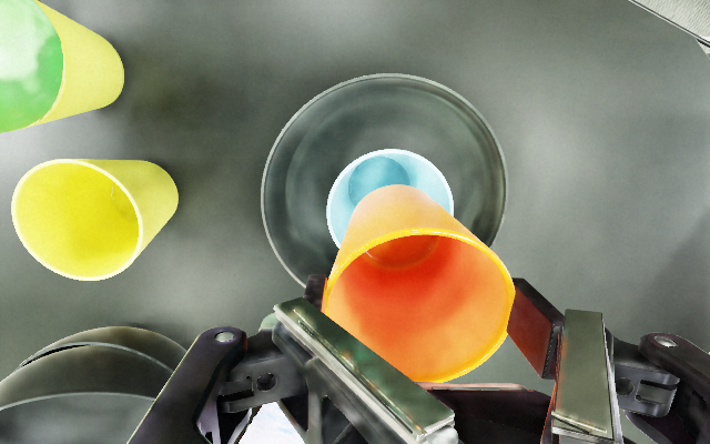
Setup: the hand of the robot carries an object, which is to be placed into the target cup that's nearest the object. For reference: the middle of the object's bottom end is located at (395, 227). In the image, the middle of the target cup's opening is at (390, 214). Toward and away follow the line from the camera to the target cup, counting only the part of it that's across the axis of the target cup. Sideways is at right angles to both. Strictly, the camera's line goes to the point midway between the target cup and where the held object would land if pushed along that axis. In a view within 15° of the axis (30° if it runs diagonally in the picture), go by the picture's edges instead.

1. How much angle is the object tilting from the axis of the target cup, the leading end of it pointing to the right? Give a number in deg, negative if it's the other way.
4
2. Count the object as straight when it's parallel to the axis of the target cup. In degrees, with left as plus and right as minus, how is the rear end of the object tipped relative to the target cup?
+4°
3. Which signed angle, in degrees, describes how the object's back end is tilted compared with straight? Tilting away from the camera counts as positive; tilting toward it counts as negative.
+7°
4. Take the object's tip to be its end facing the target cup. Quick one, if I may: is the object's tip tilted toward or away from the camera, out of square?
Toward
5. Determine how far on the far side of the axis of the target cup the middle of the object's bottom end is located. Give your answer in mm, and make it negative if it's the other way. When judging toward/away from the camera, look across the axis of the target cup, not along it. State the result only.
6
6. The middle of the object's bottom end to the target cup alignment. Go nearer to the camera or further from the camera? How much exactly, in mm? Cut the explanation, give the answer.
nearer, 6 mm
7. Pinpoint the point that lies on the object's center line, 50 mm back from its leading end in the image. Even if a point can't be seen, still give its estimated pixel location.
(406, 271)
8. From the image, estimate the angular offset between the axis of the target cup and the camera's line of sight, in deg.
17°
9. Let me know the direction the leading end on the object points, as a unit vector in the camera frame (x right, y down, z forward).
[-0.01, -0.42, 0.91]
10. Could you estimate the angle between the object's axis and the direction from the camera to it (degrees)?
26°
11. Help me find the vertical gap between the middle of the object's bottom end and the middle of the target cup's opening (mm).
8 mm
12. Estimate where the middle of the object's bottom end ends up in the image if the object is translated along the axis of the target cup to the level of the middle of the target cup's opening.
(393, 223)
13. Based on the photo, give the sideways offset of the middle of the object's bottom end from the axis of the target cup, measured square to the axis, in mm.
6 mm
